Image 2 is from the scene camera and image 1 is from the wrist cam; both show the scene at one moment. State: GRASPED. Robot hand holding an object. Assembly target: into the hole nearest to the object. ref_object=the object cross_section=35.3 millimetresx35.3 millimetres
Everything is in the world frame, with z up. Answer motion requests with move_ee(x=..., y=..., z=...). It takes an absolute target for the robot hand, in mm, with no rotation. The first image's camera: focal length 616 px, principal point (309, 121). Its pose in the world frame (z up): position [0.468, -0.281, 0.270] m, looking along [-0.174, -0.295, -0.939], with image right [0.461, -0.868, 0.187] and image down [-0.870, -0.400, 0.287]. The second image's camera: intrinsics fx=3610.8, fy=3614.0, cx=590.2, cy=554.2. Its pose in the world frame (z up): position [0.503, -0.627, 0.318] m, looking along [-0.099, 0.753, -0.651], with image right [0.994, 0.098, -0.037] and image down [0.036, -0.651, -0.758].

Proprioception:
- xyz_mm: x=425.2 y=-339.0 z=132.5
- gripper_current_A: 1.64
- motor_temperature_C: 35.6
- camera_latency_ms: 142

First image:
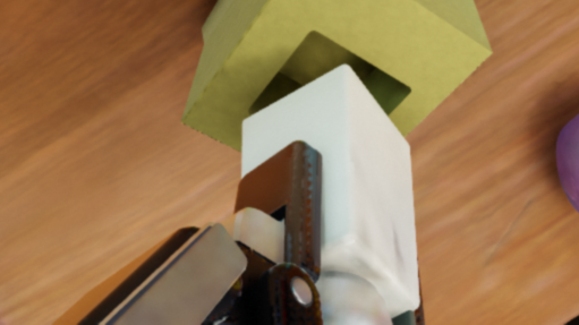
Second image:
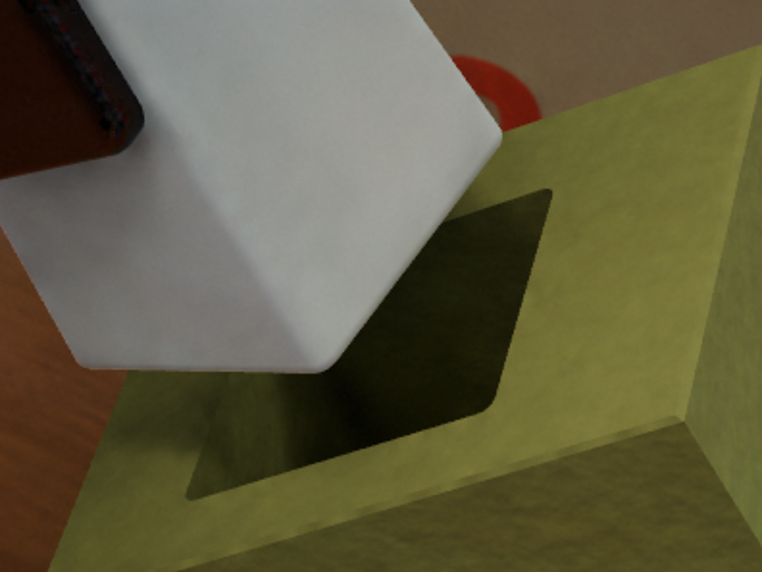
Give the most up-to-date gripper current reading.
1.64 A
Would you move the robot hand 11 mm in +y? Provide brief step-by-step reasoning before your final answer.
Now at x=425.2 y=-339.0 z=132.5
Move by x=0.0 y=11.0 z=0.0
x: 425.2 + 0.0 = 425.2
y: -339.0 + 11.0 = -328.0
z: 132.5 + 0.0 = 132.5
=> move_ee(x=425.2, y=-328.0, z=132.5)
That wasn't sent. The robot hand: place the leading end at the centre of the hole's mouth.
move_ee(x=432.1, y=-338.4, z=121.5)
